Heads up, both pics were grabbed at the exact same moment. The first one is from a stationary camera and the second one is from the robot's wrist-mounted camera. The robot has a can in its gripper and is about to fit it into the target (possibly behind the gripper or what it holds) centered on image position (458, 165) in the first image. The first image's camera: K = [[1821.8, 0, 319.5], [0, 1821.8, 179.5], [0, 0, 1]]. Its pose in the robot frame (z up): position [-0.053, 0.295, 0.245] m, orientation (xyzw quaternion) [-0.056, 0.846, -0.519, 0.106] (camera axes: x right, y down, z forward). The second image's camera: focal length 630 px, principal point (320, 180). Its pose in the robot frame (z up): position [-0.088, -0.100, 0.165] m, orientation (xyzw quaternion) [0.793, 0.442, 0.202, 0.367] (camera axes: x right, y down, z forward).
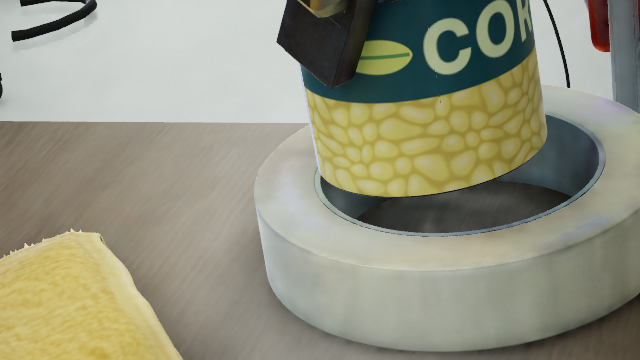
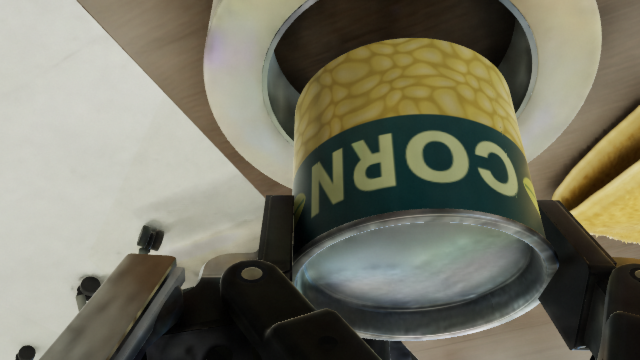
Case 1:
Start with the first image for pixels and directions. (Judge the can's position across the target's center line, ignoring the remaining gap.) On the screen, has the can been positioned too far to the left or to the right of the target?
It has been positioned too far to the left.
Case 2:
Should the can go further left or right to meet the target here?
right
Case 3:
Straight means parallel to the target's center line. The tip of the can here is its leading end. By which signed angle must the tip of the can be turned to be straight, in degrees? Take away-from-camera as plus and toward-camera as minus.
+3°
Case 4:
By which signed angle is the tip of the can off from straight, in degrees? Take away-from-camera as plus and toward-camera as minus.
-3°
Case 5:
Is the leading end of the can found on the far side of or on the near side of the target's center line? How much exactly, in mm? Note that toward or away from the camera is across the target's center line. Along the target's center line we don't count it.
far side, 4.2 mm
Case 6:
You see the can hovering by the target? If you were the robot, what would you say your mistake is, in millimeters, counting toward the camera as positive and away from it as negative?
-4.2 mm
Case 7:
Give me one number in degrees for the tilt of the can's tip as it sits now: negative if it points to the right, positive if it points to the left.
-3°
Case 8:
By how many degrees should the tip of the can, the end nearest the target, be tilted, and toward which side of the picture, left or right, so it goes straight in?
3° to the left
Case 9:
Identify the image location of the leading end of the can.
(432, 148)
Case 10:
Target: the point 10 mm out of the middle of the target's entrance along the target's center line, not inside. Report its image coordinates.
(455, 132)
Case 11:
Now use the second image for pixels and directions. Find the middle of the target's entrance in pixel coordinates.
(397, 89)
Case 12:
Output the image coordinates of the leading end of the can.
(401, 118)
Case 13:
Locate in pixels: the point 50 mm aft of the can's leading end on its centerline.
(416, 267)
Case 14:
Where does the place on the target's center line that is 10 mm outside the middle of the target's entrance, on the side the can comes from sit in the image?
(400, 113)
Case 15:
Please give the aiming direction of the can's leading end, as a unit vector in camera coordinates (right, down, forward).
[0.00, -0.80, 0.59]
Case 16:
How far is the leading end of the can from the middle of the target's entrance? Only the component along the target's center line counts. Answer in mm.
4.1 mm
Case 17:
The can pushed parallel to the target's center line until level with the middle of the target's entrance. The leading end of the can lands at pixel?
(400, 109)
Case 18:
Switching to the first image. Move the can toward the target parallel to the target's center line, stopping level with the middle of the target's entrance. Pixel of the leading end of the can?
(433, 161)
